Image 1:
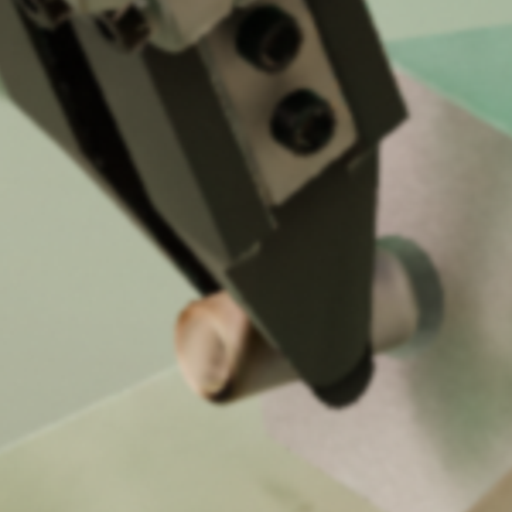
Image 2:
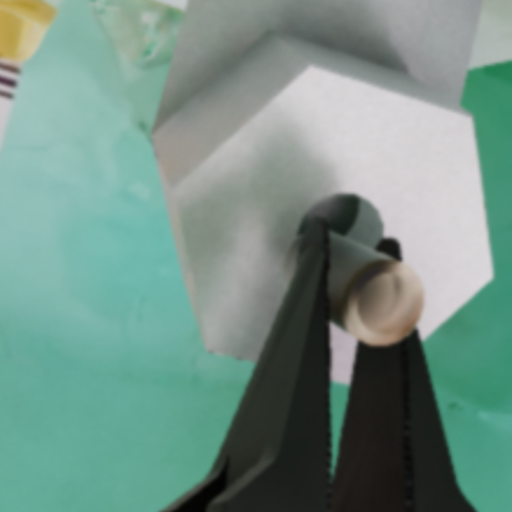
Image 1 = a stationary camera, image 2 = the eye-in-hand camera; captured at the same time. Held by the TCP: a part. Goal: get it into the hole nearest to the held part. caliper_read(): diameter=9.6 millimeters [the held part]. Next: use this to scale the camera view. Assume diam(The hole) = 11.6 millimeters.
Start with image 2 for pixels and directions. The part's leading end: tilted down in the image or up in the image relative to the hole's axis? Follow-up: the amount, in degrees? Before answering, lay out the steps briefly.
Leading end at (316, 266)
20 mm back along its center line: (384, 303)
If it were straight, that would be at (358, 330)
The difference has a component of 24.4 px up in the image
At about 8.6 px/mm, that's 24.4 / 8.6 = 2.8 mm
Its rear end leans asin(2.8 / 20) = 8° that way, so its leading end points down in the image
Answer: 8 degrees down

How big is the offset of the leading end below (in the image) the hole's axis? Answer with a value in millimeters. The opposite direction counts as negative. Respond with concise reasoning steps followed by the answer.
Leading end at (316, 266), hole at (341, 236)
Gap along the axis ≈ 6.4 mm
Pushed straight in, it lands at (305, 249)
Its miss has a component of 11.5 px down in the image
Scale that way ≈ 7.37 px/mm
Offset = 11.5 / 7.37 = 1.6 mm
Answer: 1.6

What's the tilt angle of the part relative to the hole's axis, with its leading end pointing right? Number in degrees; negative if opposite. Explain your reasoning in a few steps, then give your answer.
Leading end at (316, 266)
20 mm back along its center line: (384, 303)
If it were straight, that would be at (358, 330)
The difference has a component of 26.3 px right
At about 9.02 px/mm, that's 26.3 / 9.02 = 2.9 mm
Its rear end leans asin(2.9 / 20) = 8° that way, so its leading end points left
Answer: -8
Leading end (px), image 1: (386, 295)
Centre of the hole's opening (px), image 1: (397, 297)
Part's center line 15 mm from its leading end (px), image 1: (254, 338)
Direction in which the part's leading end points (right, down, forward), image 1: [0.81, -0.28, 0.52]
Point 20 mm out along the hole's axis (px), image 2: (384, 292)
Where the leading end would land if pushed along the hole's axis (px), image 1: (435, 286)

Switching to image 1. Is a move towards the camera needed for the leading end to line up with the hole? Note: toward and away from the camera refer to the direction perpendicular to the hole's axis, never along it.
No

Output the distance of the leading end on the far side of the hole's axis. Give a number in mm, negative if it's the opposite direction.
-4.9
